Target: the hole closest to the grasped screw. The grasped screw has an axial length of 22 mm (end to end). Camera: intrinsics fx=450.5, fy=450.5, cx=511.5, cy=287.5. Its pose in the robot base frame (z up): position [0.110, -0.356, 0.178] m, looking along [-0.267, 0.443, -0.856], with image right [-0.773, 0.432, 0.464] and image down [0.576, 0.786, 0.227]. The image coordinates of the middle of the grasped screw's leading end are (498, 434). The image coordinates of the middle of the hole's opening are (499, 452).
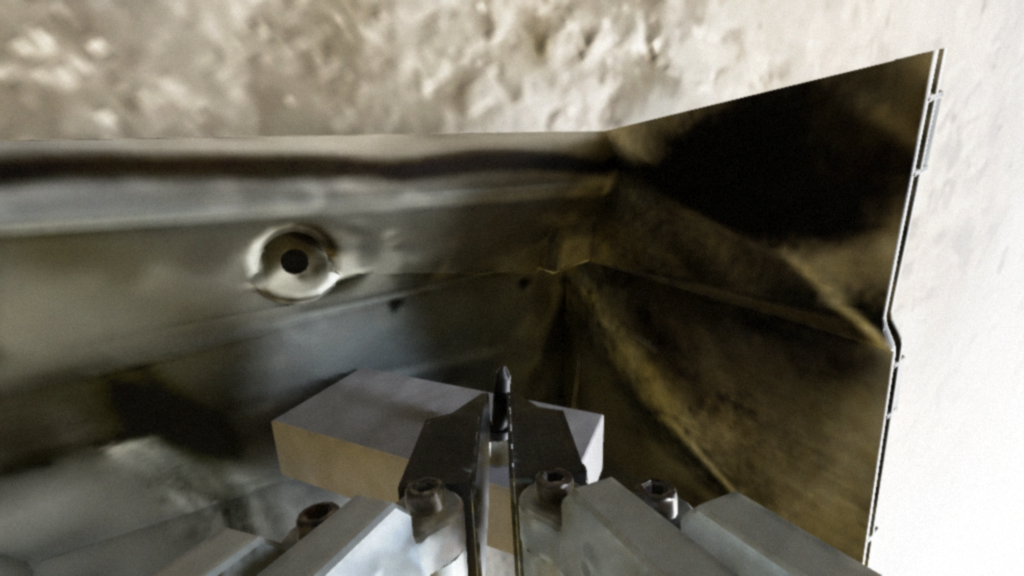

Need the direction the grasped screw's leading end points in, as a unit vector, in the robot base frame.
[0.53, 0.85, -0.05]
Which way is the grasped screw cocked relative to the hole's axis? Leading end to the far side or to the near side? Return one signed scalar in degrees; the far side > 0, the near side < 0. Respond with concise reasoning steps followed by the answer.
Leading end at (498, 434)
20 mm back along its center line: (502, 372)
If it were straight, that would be at (495, 371)
The difference has a component of 0.4 px to the near side
At about 1.61 px/mm, that's 0.4 / 1.61 = 0.2 mm
Its rear end leans asin(0.2 / 20) = 1° that way, so its leading end points to the far side
Final answer: 1
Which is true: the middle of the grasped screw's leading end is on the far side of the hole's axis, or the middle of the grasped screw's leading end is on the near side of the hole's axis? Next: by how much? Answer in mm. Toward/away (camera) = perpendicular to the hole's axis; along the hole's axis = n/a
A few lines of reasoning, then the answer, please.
Leading end at (498, 434), hole at (499, 452)
Gap along the axis ≈ 1.2 mm
Pushed straight in, it lands at (498, 438)
Its miss has a component of 14.2 px to the far side
Scale that way ≈ 2.13 px/mm
Offset = 14.2 / 2.13 = 6.7 mm
Final answer: Far side, 6.7 mm
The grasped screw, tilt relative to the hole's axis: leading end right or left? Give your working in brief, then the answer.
Leading end at (498, 434)
20 mm back along its center line: (502, 372)
If it were straight, that would be at (495, 371)
The difference has a component of 6.9 px right
At about 3.6 px/mm, that's 6.9 / 3.6 = 1.9 mm
Its rear end leans asin(1.9 / 20) = 5° that way, so its leading end points left
Final answer: Left
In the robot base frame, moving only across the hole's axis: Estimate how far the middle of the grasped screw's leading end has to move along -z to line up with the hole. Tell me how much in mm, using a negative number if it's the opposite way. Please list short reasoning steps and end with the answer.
Move right ≈ 0.1 mm, along [-0.81, 0.42, 0.42]
Move to the far side ≈ -6.7 mm, along [-0.37, 0.19, -0.91]
z: 0.1 × 0.42 + -6.7 × -0.91 = 6.1 mm
Final answer: -6.1
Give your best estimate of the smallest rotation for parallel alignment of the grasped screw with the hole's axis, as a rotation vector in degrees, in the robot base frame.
[3, -1, 5]
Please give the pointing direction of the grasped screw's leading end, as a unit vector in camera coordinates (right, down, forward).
[-0.07, 0.96, 0.28]
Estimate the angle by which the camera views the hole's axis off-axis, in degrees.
54°
